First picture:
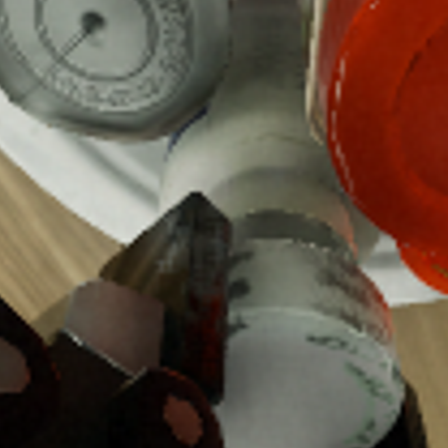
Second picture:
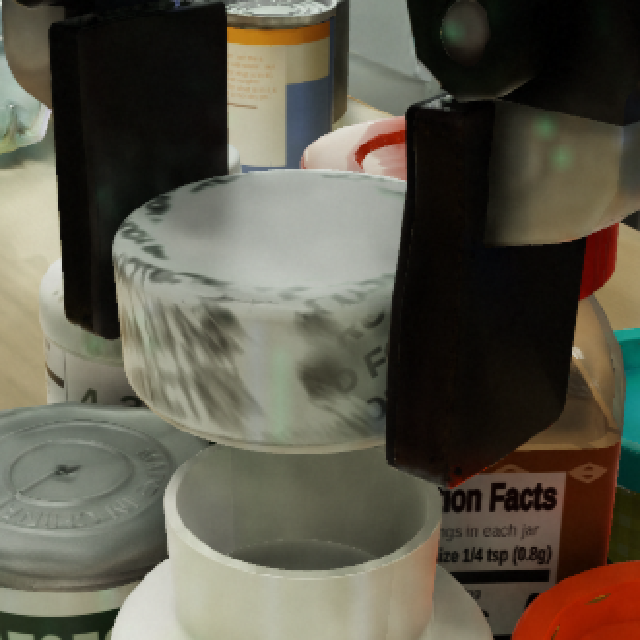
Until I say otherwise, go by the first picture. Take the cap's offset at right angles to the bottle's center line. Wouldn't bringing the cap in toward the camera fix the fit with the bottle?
No
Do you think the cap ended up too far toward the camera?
Yes
